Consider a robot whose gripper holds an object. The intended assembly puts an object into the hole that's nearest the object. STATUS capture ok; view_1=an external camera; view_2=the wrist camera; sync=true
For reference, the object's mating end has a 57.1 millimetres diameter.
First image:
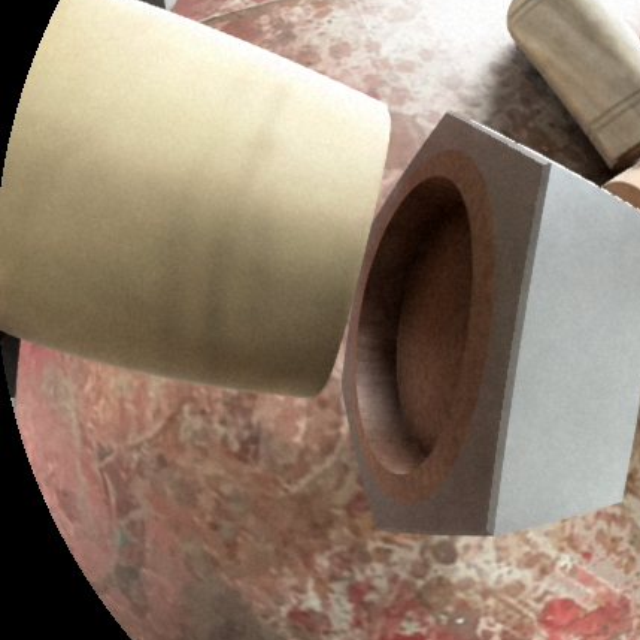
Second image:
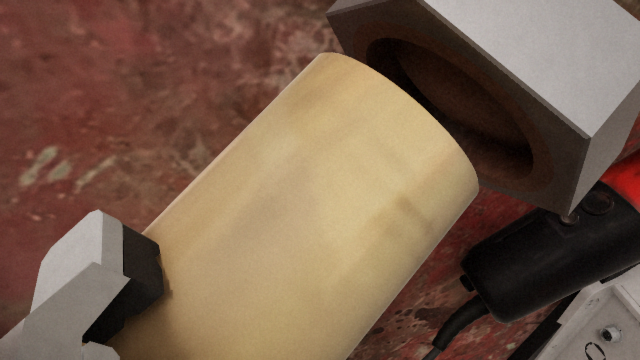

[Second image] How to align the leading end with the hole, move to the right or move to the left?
Right

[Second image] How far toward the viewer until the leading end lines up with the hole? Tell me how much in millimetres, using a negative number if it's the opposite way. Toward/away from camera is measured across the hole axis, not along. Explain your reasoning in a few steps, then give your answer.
The second image: leading end at x=394, y=127, hole at x=441, y=113
The first image: leading end at x=334, y=247, hole at x=395, y=320
Let g be the gap along the axis, d the offset away from the second image's camera, and s the offset to the right in the second image
s ≈ -7.7 mm
In the second image it looks 10.6 mm out along the axis: 0.94 g + 0.35 d + 0.01 s = 10.6
In the first image it looks -11.1 mm across the axis (down is positive): 0.86 d + 0.52 s = -11.1
Solving: g = 14.4 mm, d = -8.3 mm
=> -8.3

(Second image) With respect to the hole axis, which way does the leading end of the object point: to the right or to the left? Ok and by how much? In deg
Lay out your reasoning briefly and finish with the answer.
Leading end at x=394, y=127
50 mm back along its center line: x=271, y=264
If it were straight, that would be at x=272, y=266
The difference has a component of 1.5 px to the left
At about 3.75 px/mm, that's 1.5 / 3.75 = 0.4 mm
Its tail end leans asin(0.4 / 50) = 0° that way
=> 0°
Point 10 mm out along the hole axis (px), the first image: x=347, y=310
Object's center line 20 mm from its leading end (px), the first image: x=238, y=219
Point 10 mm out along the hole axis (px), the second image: x=419, y=139
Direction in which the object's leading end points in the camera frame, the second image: [0.67, -0.74, 0.06]
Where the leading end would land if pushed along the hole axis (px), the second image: x=428, y=88
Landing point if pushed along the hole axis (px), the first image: x=401, y=265

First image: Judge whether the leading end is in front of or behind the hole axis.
Behind
